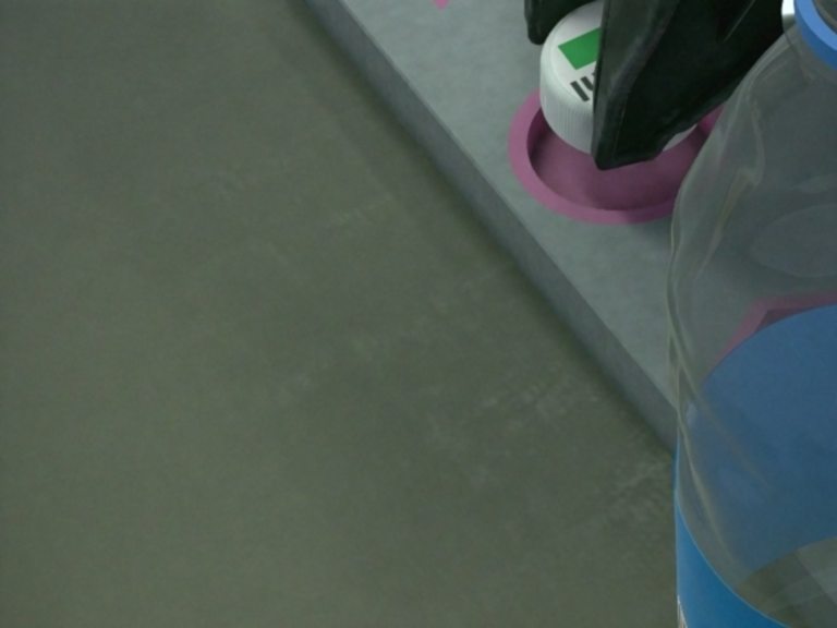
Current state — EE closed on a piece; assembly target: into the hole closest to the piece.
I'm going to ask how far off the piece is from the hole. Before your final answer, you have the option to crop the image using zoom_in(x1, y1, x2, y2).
zoom_in(430, 0, 820, 390)
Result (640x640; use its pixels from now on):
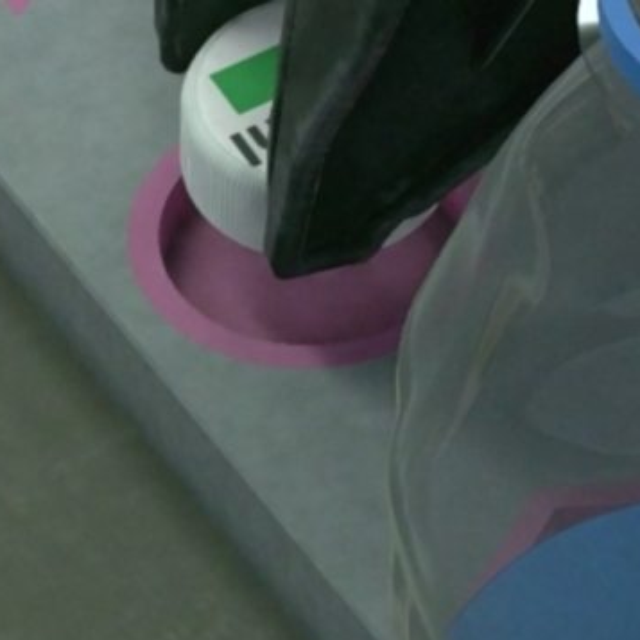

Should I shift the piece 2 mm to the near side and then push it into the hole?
Not yet. Swing the piece's tail end 3.2 degrees to the far side, pivoting on its bottom. Then make that move, and push it straight in.
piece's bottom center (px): x=316, y=155
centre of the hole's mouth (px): x=311, y=229
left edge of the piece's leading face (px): x=180, y=161
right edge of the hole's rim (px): x=465, y=219
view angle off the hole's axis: 42.4 degrees
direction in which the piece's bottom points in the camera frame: [0.06, 0.59, 0.81]
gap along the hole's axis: 11 mm
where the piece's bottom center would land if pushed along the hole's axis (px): x=320, y=218
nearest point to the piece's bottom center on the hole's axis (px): x=307, y=166
